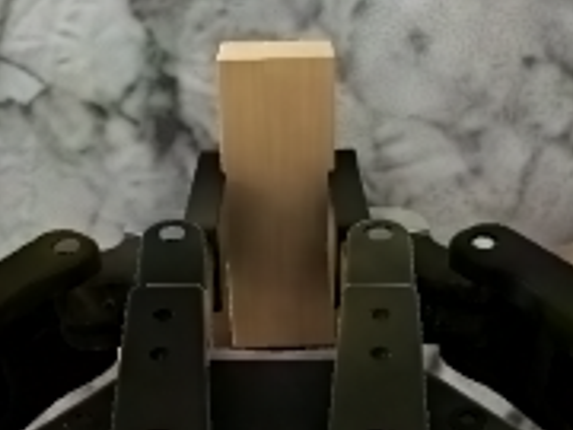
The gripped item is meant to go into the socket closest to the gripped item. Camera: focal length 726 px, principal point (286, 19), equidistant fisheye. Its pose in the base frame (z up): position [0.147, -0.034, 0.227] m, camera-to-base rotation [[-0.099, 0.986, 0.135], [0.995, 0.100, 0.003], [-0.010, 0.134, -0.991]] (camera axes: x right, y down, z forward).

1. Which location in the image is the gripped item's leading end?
(283, 330)

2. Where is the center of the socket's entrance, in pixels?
(280, 367)

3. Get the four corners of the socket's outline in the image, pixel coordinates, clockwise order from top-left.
(230, 348), (331, 351), (334, 386), (225, 383)

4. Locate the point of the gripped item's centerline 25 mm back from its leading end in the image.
(280, 249)

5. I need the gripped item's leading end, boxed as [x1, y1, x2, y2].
[232, 312, 334, 348]

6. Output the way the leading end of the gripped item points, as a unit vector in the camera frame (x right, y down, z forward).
[0.02, 0.98, 0.21]

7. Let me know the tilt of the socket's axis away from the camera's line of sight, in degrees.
54.8

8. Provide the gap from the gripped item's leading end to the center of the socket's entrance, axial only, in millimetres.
5.5

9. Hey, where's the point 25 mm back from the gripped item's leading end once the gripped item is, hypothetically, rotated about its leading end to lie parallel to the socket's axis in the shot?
(286, 245)

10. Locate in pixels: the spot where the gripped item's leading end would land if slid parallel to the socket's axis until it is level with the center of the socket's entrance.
(282, 347)

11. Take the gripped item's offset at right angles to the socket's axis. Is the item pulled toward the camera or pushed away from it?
pushed

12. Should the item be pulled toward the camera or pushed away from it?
pulled

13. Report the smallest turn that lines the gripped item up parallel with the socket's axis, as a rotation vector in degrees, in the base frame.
[0, -5, -3]

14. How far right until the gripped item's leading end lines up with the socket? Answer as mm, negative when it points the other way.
-0.3

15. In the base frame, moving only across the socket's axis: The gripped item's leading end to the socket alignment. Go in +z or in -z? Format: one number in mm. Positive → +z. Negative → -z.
9.2

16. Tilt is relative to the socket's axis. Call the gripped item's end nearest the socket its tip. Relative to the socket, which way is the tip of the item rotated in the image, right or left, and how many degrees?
Right, 3.0 degrees

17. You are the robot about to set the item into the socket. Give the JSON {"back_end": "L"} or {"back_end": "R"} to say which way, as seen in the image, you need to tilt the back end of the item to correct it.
{"back_end": "R"}

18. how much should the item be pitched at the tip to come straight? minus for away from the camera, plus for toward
+4.6°

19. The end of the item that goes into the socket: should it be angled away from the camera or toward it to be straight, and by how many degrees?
Toward the camera, 4.6°

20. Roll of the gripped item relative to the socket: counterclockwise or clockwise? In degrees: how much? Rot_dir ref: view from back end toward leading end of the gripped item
1.4° counterclockwise

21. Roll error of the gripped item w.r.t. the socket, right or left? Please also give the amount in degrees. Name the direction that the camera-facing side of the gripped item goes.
1.4° right

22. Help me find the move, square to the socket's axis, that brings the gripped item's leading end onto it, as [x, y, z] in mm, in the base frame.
[0.0, -0.4, 9.2]

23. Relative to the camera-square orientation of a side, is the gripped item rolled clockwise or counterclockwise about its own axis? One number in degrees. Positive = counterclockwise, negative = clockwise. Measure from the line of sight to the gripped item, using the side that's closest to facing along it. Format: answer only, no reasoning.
-0.3

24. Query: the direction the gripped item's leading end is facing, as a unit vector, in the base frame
[0.99, 0.12, -0.08]
